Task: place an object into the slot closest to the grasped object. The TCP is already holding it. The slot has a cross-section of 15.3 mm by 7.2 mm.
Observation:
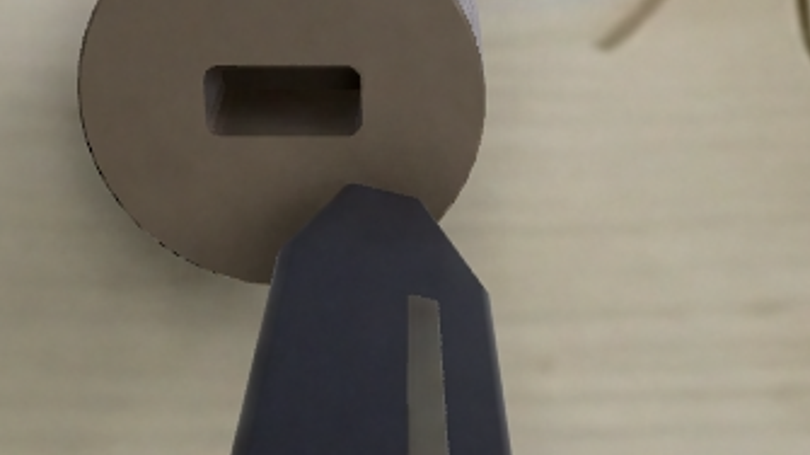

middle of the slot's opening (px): [283, 101]
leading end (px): [382, 201]
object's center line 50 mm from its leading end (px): [370, 436]
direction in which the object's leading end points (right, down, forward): [-0.09, -0.40, 0.91]
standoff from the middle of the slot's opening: 5 mm
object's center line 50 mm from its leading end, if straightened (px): [367, 425]
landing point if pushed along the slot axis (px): [383, 186]

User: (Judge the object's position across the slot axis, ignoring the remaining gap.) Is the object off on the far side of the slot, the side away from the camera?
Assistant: Yes

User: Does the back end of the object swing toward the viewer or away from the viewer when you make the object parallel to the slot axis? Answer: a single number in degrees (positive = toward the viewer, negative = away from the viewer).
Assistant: 1

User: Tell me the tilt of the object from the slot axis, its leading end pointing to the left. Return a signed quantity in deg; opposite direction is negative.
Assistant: 0

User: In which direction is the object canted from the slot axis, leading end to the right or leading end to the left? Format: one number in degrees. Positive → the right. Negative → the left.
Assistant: 0

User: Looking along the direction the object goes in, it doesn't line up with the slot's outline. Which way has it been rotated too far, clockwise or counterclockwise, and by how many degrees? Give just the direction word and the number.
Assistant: clockwise 15

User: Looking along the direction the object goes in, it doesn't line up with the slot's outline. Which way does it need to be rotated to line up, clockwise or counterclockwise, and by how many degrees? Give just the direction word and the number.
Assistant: counterclockwise 15
